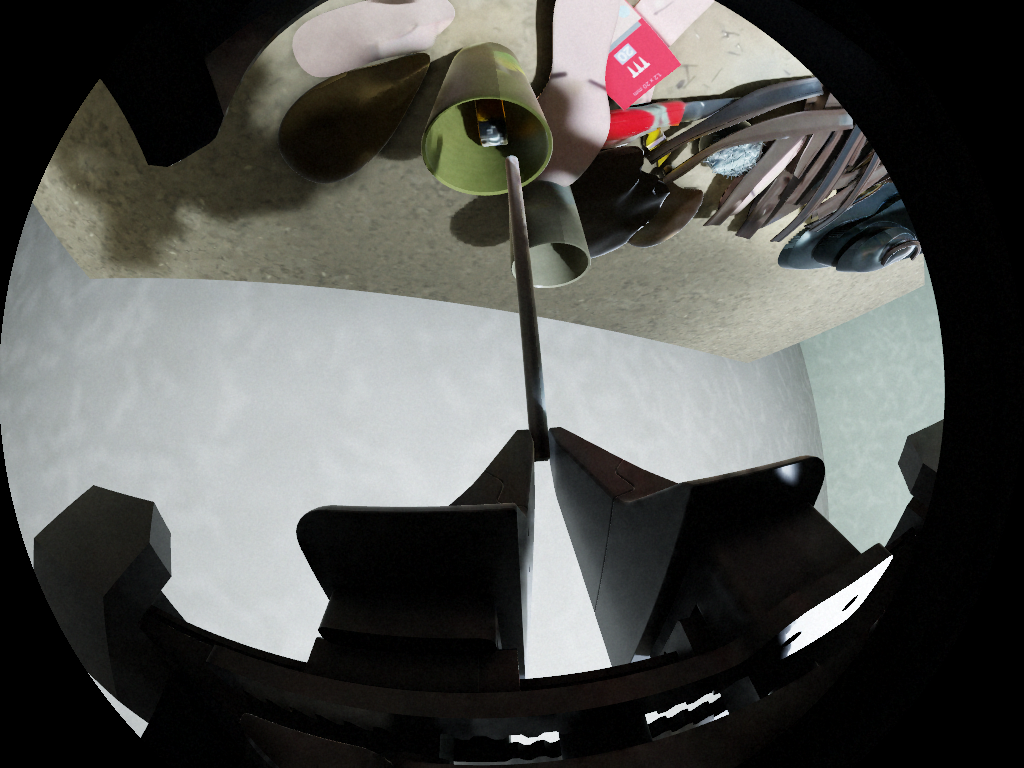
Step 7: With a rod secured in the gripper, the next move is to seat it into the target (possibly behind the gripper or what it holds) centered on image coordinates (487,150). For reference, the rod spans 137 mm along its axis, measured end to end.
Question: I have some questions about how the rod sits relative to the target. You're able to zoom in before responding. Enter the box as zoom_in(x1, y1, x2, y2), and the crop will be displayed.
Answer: zoom_in(370, 0, 710, 340)
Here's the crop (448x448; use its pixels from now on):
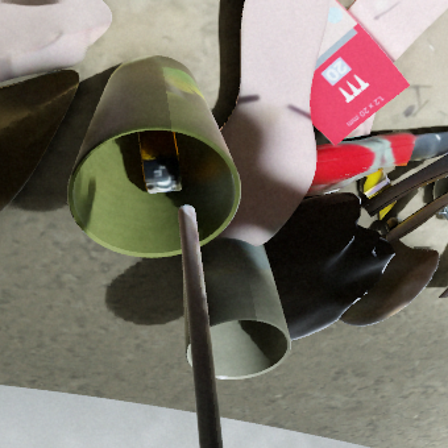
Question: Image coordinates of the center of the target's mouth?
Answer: (154, 198)
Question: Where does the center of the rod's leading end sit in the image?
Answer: (186, 209)
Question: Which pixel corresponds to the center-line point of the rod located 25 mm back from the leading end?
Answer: (191, 253)
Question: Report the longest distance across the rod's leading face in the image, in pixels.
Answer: 17
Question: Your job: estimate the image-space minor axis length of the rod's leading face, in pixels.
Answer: 12
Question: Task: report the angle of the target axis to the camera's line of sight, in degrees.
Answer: 36
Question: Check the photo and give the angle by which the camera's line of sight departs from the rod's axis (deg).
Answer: 38
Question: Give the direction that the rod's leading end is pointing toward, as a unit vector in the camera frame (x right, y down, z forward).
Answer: [-0.07, -0.96, 0.27]
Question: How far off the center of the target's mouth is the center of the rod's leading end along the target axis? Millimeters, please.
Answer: 29 mm
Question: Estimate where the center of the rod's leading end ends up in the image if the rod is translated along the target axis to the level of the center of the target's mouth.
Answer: (182, 170)
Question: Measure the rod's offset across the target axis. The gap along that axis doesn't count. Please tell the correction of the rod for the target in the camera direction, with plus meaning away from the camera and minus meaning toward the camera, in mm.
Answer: +14 mm
